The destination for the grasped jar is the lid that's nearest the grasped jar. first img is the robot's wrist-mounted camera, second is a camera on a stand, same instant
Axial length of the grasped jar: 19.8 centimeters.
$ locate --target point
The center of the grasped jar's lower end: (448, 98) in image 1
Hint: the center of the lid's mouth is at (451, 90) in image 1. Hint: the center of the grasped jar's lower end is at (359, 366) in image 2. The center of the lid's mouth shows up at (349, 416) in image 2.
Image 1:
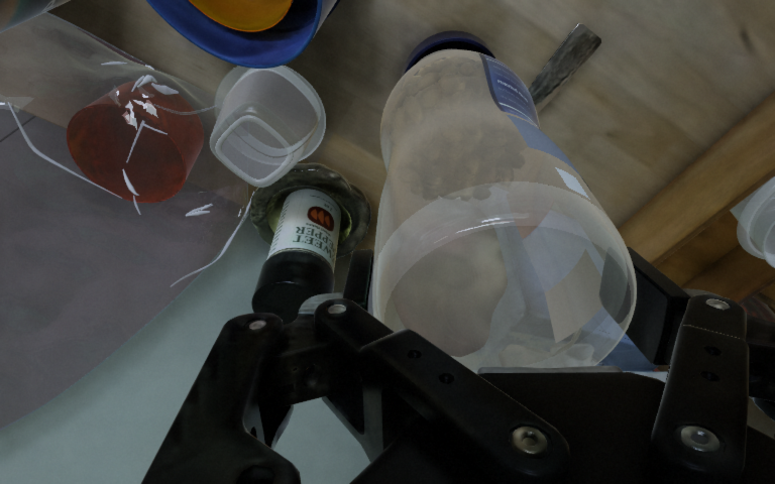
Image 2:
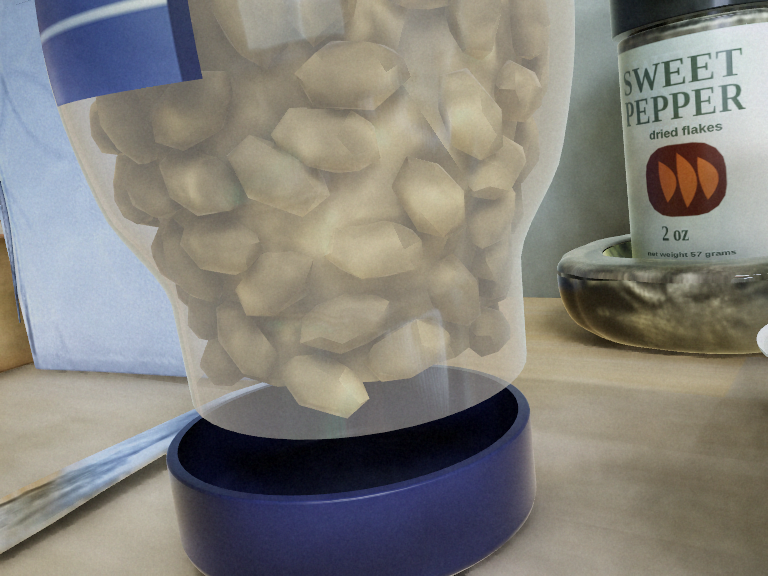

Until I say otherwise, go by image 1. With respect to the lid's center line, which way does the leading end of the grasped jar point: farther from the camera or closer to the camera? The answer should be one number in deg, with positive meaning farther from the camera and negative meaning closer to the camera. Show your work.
Leading end at (448, 98)
50 mm back along its center line: (455, 131)
If it were straight, that would be at (455, 135)
The difference has a component of 3.9 px closer to the camera
At about 1.62 px/mm, that's 3.9 / 1.62 = 2.4 mm
Its tail end leans asin(2.4 / 50) = 3° that way, so its leading end points farther from the camera
So: 3
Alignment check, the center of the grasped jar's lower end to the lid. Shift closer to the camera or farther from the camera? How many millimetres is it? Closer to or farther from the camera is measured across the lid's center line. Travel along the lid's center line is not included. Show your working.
Image 1: leading end at (448, 98), lid at (451, 90)
Image 2: leading end at (359, 366), lid at (349, 416)
Let g be the gap along the axis, d the offset away from image 1's camera, and s the offset to the right in image 1
s ≈ -3.2 mm
In image 1 it looks 4.2 mm out along the axis: 0.39 g + 0.92 d + 0.01 s = 4.2
In image 2 it looks 8.7 mm out along the axis: 0.94 g + 0.34 d - 0.04 s = 8.7
Solving: g = 8.8 mm, d = 0.9 mm
So: Closer, 0.9 mm
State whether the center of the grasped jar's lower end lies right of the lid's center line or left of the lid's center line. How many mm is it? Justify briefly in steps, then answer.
Leading end at (448, 98), lid at (451, 90)
Gap along the axis ≈ 8.9 mm
Pushed straight in, it lands at (446, 93)
Its miss has a component of 5.0 px left
Scale that way ≈ 1.56 px/mm
Offset = 5.0 / 1.56 = 3.2 mm
So: Left, 3.2 mm
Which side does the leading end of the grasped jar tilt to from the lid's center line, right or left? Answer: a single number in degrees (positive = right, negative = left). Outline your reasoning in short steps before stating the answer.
Leading end at (448, 98)
50 mm back along its center line: (455, 131)
If it were straight, that would be at (455, 135)
The difference has a component of 1.2 px right
At about 1.83 px/mm, that's 1.2 / 1.83 = 0.7 mm
Its tail end leans asin(0.7 / 50) = 1° that way, so its leading end points left
So: -1
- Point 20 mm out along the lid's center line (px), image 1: (454, 103)
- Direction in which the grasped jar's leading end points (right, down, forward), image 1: [0.02, -0.61, 0.79]
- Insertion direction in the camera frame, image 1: [0.02, -0.65, 0.76]
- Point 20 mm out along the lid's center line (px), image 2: (335, 311)
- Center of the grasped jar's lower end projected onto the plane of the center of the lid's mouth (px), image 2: (365, 411)
